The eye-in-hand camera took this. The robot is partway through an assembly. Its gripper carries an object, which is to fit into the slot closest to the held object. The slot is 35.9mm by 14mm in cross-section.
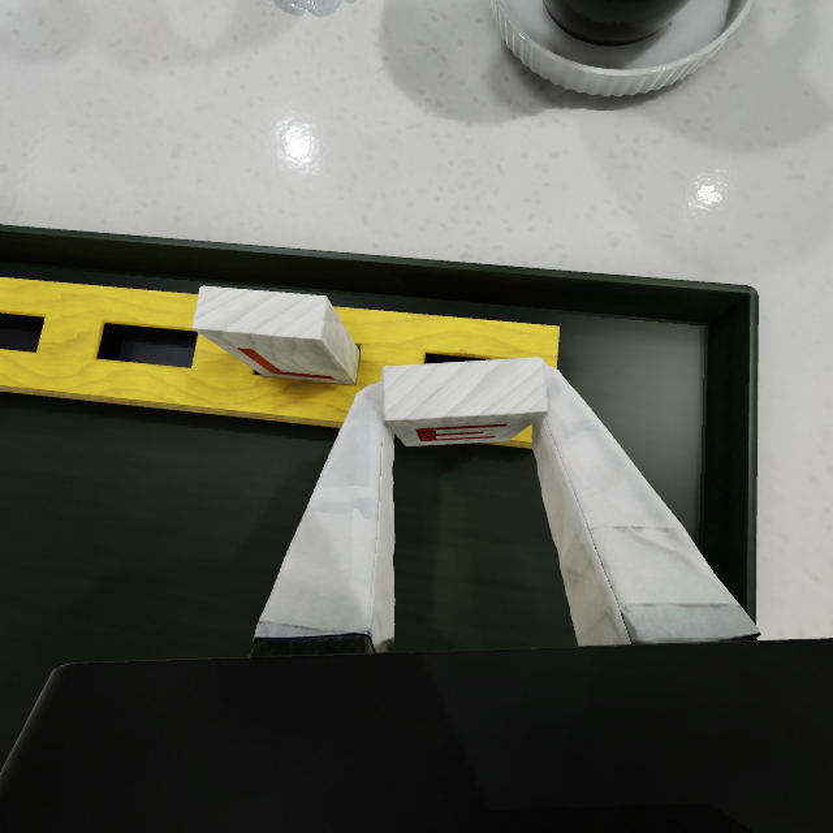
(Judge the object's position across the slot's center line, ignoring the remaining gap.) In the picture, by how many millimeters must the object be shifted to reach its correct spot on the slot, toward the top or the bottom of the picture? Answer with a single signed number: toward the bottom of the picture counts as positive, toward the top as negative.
-16.8 mm
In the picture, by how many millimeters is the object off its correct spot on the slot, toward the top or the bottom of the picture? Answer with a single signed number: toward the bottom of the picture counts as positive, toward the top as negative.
+16.8 mm
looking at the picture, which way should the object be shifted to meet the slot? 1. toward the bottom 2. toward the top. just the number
2
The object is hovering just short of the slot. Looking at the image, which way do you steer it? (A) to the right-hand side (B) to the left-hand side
A
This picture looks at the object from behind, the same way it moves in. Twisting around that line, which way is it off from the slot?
Counterclockwise.
